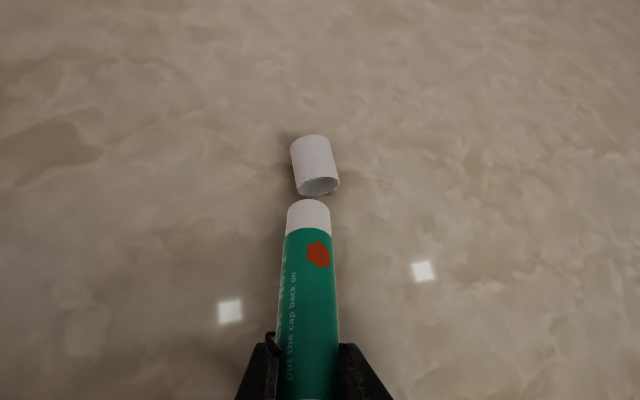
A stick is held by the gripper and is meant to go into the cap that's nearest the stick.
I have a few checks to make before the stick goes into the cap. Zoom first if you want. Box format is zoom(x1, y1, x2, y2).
zoom(180, 120, 460, 400)
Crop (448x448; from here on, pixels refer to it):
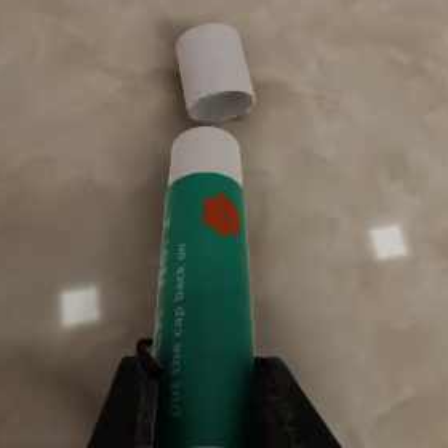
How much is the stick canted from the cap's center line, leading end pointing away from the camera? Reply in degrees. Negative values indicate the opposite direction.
25
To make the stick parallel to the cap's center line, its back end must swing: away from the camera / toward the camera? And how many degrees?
away, 25°
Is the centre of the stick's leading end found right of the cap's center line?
no
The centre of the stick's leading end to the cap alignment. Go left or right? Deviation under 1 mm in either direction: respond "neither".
right
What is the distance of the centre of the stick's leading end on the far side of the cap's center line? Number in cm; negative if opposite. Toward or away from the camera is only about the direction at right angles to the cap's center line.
-0.32
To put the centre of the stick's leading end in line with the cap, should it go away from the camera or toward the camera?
away
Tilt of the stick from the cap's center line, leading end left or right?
right
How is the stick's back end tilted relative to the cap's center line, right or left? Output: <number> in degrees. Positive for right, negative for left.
-8
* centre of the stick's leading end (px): (205, 149)
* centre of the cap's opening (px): (221, 106)
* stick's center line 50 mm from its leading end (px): (204, 341)
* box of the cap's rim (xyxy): [189, 91, 253, 120]
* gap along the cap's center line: 1.28 cm
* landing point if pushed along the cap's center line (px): (197, 106)
